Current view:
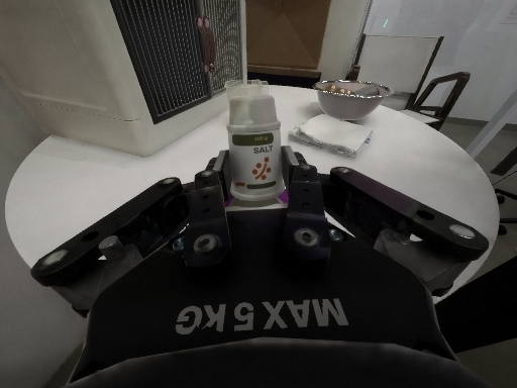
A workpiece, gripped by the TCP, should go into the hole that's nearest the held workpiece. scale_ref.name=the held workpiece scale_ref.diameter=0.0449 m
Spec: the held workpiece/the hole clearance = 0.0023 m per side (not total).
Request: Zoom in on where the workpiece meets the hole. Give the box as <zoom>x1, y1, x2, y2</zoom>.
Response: <zoom>130, 40, 340, 250</zoom>
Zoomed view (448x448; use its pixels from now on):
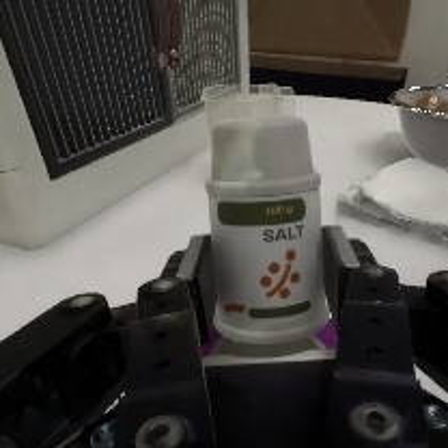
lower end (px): (271, 318)
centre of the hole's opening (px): (269, 361)
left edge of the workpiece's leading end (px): (214, 320)
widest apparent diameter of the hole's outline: 112 px
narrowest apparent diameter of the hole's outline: 81 px
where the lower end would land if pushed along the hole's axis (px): (270, 368)

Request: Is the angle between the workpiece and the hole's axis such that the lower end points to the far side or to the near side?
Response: near side

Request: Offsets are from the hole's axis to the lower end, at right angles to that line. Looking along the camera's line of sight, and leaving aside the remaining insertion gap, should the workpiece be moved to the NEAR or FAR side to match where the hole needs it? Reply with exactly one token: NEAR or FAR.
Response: FAR

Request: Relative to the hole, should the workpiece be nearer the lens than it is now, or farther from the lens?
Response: Farther
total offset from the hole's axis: 4 mm
